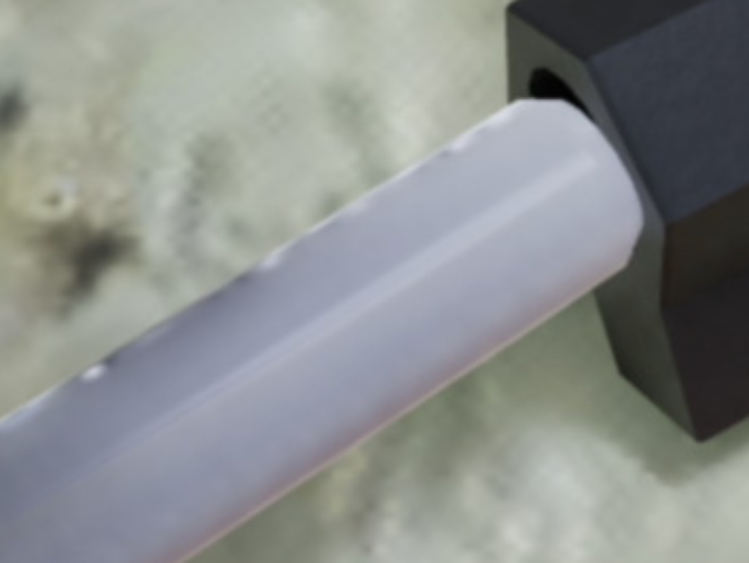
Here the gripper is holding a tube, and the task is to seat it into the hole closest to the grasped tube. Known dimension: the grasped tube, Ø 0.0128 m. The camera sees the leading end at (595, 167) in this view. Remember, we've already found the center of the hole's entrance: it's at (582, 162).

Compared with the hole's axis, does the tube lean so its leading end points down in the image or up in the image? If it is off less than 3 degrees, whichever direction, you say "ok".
up
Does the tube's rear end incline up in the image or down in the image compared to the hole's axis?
down
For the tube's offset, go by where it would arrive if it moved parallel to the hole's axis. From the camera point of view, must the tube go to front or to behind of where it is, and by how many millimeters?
To behind, 7.2 mm
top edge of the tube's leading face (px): (545, 88)
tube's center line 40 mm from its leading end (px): (45, 521)
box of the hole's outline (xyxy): [528, 67, 637, 255]
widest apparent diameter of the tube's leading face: 183 px
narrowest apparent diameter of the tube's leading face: 56 px
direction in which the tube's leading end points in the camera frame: [0.75, -0.49, 0.45]
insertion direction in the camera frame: [0.80, -0.41, 0.44]
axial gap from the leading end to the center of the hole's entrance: 0.0015 m
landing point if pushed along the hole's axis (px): (615, 157)
